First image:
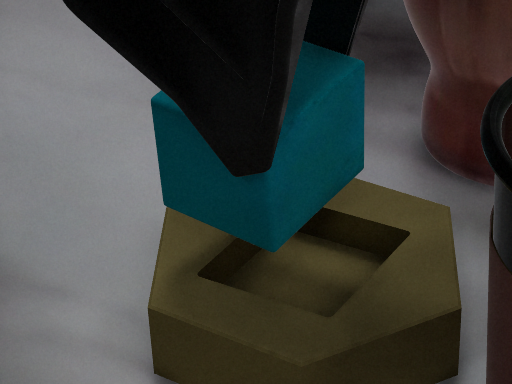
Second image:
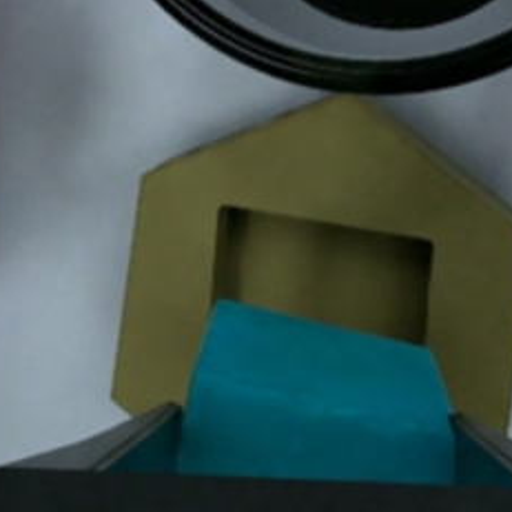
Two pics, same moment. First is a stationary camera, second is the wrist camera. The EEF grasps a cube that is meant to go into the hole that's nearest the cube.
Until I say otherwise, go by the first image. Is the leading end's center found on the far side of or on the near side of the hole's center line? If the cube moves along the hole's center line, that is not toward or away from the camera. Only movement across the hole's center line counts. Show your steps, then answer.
The first image: leading end at [264, 188], hole at [305, 253]
The second image: leading end at [305, 422], hole at [316, 322]
Let g be the gap along the axis, d the offset away from the first image's camera, and s the offset to the right in the first image
s ≈ -11.3 mm
In the first image it looks 19.1 mm out along the axis: 0.81 g + 0.58 d + 0.01 s = 19.1
In the second image it looks 4.2 mm across the axis (right is positive): -0.72 d - 0.69 s = 4.2
Solving: g = 20.1 mm, d = 5.0 mm
=> Far side
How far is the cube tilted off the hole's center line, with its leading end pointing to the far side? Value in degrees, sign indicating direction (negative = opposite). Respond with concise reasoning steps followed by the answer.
If it were straight, the cube would be seen about 57° from end-on
It's seen about 49° from end-on
Its back end leans 57 - 49 = 8° to the near side, so its leading end points to the far side
=> +8
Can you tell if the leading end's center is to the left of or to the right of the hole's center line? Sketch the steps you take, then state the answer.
Leading end at [264, 188], hole at [305, 253]
Gap along the axis ≈ 20.1 mm
Pushed straight in, it lands at [266, 244]
Its miss has a component of 38.2 px left
Scale that way ≈ 3.38 px/mm
Offset = 38.2 / 3.38 = 11.3 mm
=> Left
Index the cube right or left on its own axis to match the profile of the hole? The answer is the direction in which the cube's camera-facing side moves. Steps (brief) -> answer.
Across its leading end, its midline runs from [212, 163] to [319, 213]
Matched to the hole, that would run from [208, 167] to [323, 209]
So it's rolled about 6° left
=> Right
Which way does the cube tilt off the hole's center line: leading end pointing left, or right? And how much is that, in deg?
Right, 3°
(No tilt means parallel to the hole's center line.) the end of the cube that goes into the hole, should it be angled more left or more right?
left
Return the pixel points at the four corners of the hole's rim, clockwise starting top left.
[195, 274], [286, 192], [411, 232], [327, 322]
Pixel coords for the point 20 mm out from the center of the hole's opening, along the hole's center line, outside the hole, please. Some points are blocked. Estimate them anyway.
[304, 196]
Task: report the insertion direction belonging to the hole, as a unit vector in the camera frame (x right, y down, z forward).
[0.04, 0.84, 0.55]
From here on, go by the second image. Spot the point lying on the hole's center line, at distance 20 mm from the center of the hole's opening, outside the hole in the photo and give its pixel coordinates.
[304, 358]
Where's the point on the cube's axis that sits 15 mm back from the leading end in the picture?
[306, 459]
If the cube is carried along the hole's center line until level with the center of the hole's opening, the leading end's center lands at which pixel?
[317, 379]
